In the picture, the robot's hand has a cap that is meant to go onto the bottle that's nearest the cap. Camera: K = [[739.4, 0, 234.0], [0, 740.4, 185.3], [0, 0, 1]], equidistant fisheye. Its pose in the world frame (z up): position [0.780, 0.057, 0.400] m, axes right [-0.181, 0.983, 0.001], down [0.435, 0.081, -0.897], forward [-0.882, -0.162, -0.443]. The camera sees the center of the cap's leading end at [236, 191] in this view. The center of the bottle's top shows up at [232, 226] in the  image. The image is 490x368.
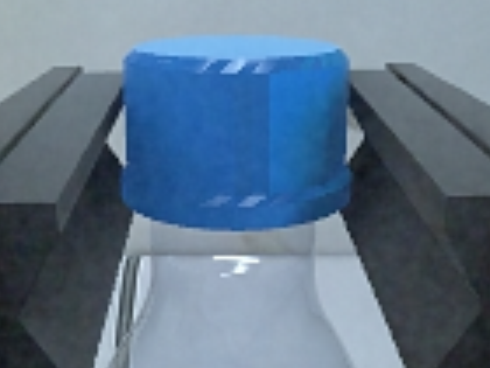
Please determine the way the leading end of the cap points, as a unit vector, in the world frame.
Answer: [0.15, 0.03, -0.99]

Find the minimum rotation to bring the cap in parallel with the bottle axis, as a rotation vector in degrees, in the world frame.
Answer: [-2, 9, 0]

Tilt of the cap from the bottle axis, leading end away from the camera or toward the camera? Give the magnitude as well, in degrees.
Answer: 9° toward

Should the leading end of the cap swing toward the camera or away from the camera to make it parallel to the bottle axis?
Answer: Away

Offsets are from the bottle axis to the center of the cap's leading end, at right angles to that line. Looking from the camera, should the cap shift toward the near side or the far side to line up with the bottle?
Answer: Far side

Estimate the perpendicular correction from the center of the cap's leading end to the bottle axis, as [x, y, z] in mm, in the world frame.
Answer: [-4.7, -1.4, 0.0]

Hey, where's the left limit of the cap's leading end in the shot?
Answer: [122, 191]

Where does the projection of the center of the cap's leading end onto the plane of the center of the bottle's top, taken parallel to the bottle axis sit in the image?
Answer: [236, 243]
